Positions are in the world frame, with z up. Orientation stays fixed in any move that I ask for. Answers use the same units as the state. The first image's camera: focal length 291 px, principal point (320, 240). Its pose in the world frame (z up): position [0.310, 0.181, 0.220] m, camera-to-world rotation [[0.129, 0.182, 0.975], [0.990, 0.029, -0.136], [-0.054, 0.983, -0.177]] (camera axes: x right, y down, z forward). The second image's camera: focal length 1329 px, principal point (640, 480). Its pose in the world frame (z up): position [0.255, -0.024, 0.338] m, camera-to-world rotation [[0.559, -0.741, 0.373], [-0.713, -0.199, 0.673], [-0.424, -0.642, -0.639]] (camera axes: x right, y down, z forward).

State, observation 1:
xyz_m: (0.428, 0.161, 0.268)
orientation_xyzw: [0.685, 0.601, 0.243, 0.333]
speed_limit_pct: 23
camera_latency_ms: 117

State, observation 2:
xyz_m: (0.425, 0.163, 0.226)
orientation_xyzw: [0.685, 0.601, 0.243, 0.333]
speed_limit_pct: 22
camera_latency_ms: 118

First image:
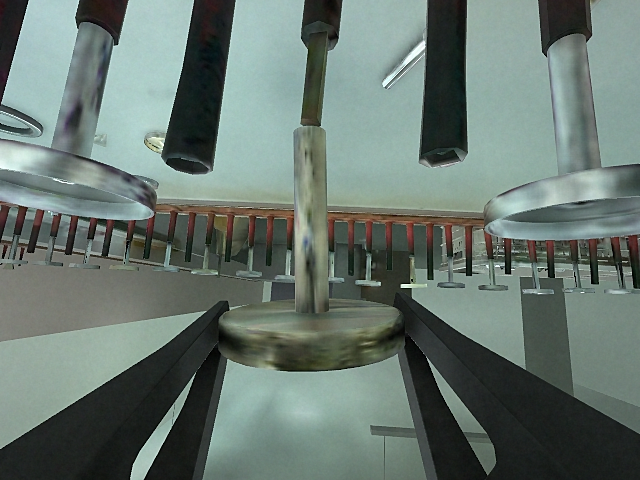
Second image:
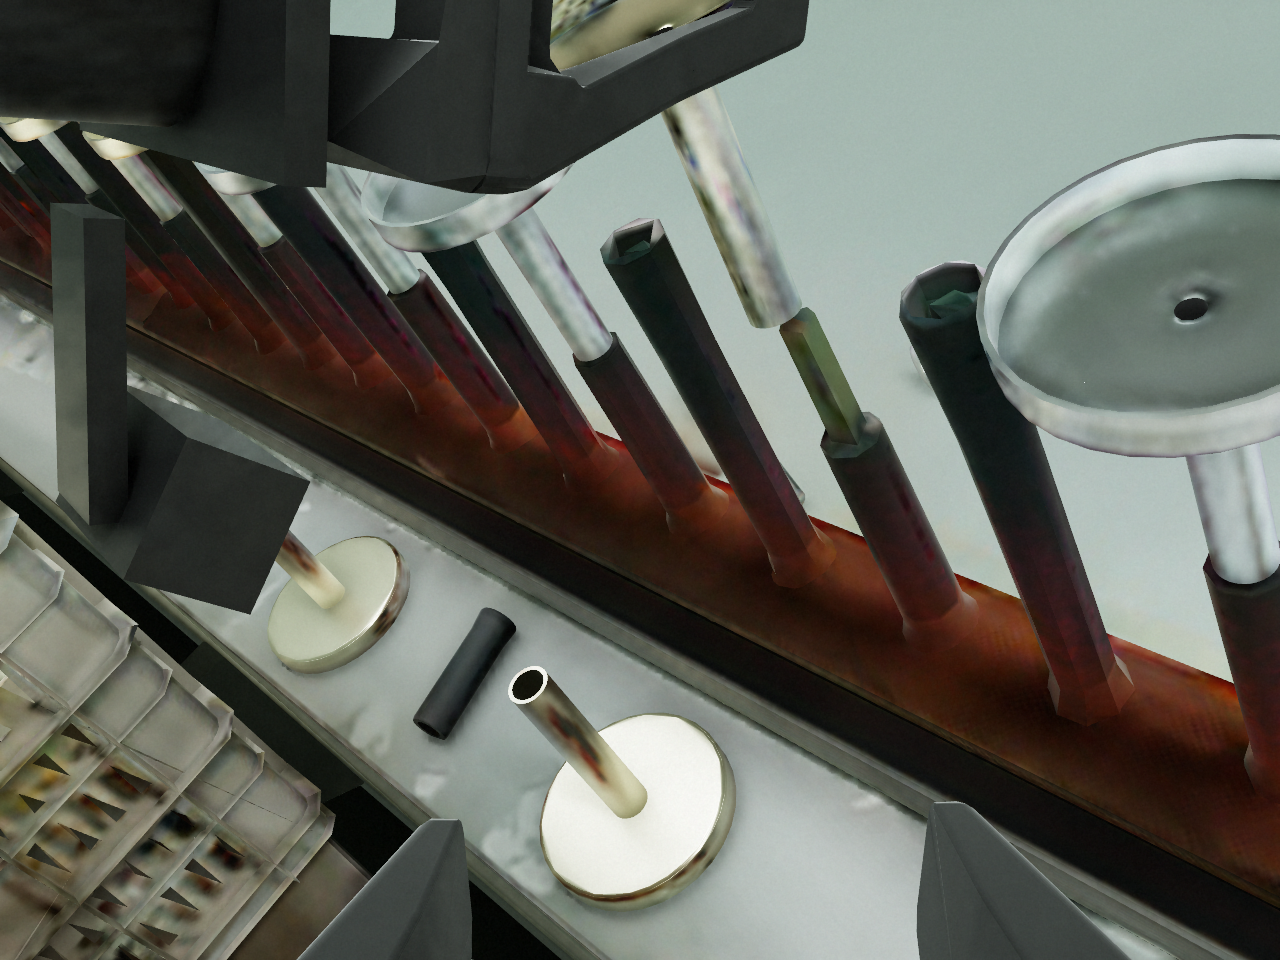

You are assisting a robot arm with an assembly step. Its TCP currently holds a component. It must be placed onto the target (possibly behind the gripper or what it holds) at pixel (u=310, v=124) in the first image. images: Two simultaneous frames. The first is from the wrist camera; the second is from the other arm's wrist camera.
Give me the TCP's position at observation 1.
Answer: (0.428, 0.161, 0.268)
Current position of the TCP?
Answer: (0.425, 0.163, 0.226)
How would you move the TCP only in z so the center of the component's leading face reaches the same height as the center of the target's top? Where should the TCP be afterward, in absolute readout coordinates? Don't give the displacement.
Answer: (0.425, 0.163, 0.220)
